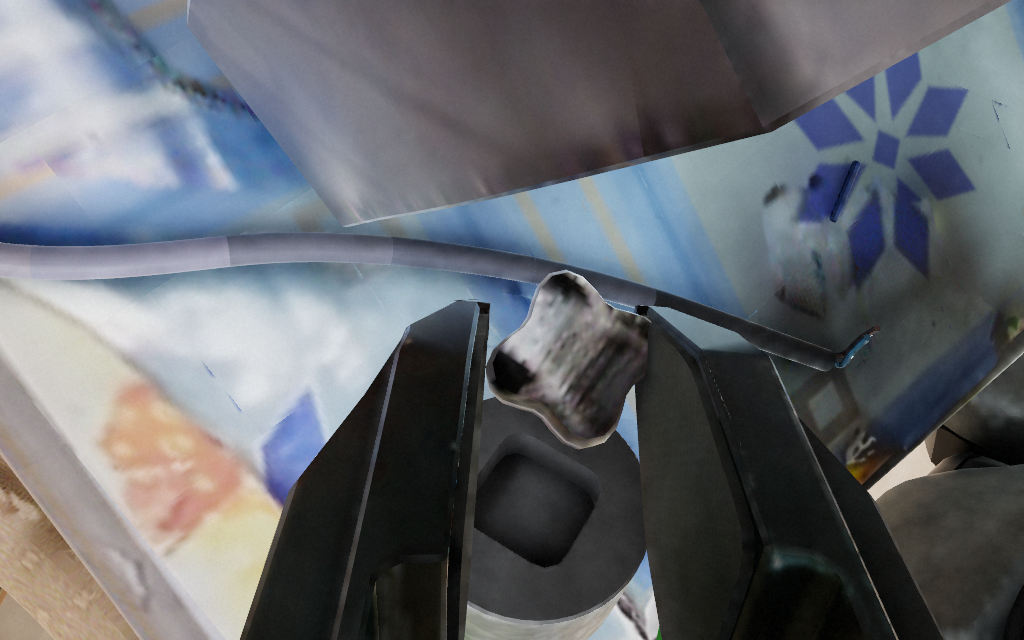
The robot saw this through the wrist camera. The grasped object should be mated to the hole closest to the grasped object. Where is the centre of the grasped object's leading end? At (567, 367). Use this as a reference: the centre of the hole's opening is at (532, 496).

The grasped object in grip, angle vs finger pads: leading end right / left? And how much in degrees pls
1° left
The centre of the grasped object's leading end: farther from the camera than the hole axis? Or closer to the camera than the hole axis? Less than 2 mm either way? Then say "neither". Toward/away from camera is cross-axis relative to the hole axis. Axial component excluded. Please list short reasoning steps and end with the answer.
Leading end at (567, 367), hole at (532, 496)
Gap along the axis ≈ 28.1 mm
Pushed straight in, it lands at (544, 458)
Its miss has a component of 40.1 px farther from the camera
Scale that way ≈ 5.49 px/mm
Offset = 40.1 / 5.49 = 7.3 mm
Answer: farther
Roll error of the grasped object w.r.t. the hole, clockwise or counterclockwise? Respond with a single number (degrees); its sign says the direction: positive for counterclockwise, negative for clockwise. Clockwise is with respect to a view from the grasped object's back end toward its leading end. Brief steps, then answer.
Across its leading end, its midline runs from (513, 331) to (622, 404)
Matched to the hole, that would run from (513, 332) to (623, 403)
So it's rolled about 1° clockwise
Answer: -1
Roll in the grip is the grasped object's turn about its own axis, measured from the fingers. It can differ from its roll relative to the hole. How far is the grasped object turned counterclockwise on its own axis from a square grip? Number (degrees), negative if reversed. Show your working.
Across its leading end, its midline runs from (513, 331) to (622, 404)
Square in the fingers, that would run from (502, 364) to (632, 371)
So it's rolled about 31° clockwise
Answer: -31
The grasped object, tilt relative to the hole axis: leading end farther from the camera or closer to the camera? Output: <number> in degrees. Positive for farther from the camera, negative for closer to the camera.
25
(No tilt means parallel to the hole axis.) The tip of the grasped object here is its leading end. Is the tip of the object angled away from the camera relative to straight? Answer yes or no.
yes
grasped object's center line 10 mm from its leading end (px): (575, 356)
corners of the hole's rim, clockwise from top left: (513, 424), (610, 481), (553, 577), (450, 512)
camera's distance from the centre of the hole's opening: 13.1 cm
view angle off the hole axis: 25°
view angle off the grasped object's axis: 10°
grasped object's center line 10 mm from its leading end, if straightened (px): (578, 326)
